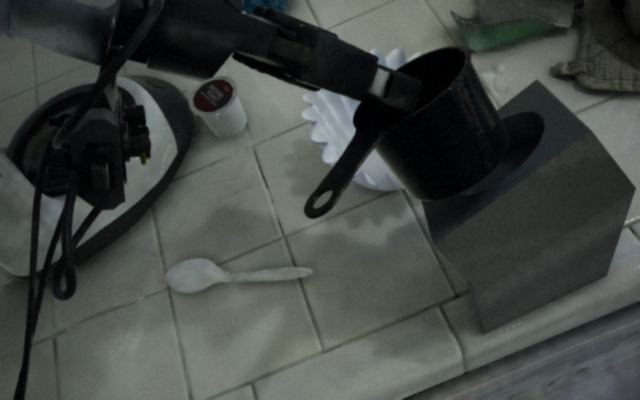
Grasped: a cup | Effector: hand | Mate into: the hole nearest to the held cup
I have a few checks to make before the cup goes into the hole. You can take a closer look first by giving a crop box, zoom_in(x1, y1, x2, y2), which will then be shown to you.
zoom_in(330, 80, 590, 340)
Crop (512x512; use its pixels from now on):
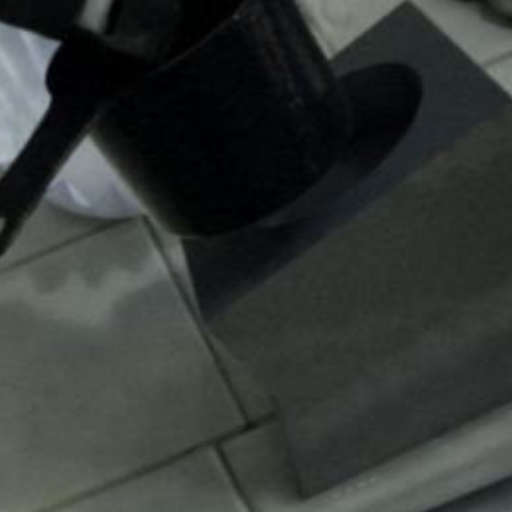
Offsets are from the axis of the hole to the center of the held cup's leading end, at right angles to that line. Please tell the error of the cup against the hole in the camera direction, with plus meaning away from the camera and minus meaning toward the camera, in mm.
-15.9 mm
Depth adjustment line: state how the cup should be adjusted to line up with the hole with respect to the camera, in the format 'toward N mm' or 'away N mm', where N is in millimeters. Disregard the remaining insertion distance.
away 15.9 mm
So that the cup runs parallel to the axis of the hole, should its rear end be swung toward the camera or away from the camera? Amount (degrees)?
Away, 4.7 degrees
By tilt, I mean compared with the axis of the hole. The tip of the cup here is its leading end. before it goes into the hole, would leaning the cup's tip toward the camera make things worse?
no
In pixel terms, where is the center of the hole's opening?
[321, 143]
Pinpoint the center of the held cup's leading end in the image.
[251, 165]
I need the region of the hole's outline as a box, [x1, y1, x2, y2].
[229, 62, 422, 227]
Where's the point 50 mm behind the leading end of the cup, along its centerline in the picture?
[173, 42]
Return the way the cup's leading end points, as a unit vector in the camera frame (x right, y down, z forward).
[0.56, 0.72, 0.42]
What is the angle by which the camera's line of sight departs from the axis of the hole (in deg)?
64.0 degrees
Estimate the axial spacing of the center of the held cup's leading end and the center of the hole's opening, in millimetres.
17.5 mm
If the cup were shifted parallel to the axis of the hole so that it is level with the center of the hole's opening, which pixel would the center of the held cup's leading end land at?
[284, 202]
